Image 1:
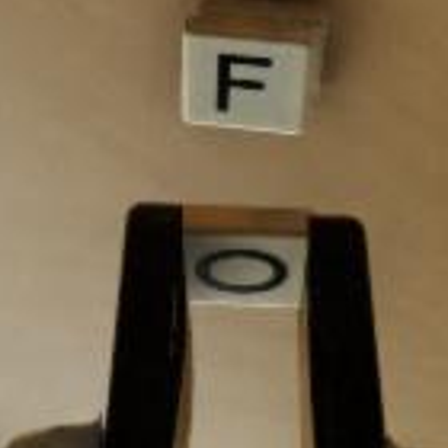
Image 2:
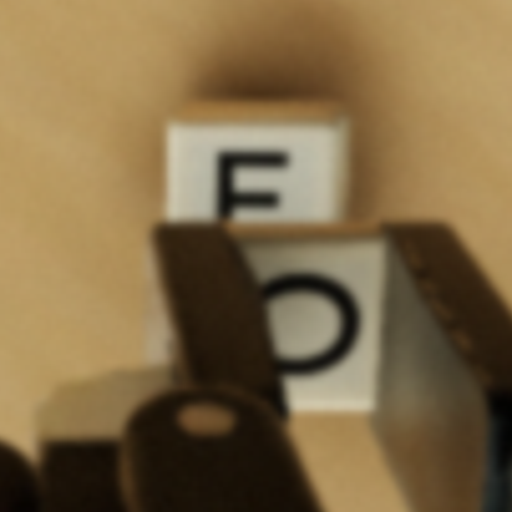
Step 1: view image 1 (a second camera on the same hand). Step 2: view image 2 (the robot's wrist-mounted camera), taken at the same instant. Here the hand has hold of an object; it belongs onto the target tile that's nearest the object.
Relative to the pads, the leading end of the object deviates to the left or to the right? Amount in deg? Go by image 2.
Hard to tell from this view: probably between 6° left and 23° right. I'd look again from closer, or from another side.

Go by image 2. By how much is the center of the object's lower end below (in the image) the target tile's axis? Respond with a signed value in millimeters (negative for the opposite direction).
5.0

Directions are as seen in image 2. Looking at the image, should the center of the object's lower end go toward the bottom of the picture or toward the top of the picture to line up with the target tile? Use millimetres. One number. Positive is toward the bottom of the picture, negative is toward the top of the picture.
-5.0

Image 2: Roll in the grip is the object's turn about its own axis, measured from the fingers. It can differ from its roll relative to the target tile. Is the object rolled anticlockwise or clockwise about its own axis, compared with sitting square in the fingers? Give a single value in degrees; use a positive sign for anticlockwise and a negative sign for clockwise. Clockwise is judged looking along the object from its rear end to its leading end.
0

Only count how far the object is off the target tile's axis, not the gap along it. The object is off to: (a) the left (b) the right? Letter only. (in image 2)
b

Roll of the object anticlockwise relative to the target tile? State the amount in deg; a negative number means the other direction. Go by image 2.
0

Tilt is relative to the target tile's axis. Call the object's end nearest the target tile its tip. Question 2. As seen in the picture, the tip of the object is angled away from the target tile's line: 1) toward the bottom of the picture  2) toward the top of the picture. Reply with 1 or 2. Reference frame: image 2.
2

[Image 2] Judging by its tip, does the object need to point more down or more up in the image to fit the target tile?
down

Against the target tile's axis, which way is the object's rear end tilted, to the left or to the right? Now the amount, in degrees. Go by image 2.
right, 5°

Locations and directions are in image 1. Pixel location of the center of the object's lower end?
(242, 242)

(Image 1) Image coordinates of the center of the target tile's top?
(244, 85)

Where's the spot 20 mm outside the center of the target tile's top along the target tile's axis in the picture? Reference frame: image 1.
(231, 188)

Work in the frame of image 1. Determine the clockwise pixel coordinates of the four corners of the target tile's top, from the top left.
(181, 28), (314, 41), (304, 138), (180, 125)

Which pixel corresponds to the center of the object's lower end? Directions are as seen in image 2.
(291, 307)

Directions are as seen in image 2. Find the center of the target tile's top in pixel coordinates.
(252, 201)

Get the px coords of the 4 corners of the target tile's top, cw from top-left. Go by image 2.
(168, 116), (342, 118), (336, 285), (165, 282)

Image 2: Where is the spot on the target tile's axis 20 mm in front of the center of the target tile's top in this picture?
(268, 245)

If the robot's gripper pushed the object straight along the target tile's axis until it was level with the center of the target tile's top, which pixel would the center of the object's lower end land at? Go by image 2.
(269, 245)

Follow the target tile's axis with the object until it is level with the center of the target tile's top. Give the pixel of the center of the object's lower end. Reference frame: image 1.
(256, 111)

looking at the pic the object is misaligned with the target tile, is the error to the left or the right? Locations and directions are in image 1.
to the right

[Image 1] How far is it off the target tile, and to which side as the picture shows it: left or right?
2.2 mm to the right
